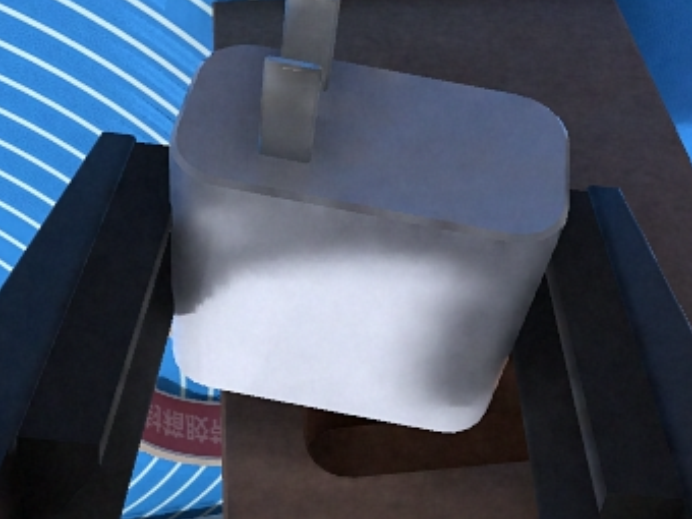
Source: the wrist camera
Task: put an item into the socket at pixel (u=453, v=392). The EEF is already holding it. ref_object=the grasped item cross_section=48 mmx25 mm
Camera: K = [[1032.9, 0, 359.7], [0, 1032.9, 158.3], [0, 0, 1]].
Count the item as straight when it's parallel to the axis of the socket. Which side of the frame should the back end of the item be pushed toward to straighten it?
Left

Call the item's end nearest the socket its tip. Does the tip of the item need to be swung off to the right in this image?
Yes.

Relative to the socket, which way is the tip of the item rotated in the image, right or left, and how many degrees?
Left, 6.1 degrees

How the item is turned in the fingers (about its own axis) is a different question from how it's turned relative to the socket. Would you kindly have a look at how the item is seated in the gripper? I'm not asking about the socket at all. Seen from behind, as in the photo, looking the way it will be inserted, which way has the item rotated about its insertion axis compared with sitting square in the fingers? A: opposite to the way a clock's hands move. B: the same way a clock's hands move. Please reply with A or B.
B

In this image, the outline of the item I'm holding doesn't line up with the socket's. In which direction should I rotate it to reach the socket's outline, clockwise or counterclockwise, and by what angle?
Counterclockwise, 14.6°.

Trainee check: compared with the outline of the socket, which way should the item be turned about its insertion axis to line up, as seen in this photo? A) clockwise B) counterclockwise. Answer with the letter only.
B

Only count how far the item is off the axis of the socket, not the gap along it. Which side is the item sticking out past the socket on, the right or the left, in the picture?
left

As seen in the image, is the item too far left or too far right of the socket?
Too far left

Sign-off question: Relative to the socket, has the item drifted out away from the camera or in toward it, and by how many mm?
Out away from the camera, 0.8 mm

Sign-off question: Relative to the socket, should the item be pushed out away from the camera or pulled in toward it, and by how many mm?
In toward the camera, 0.8 mm
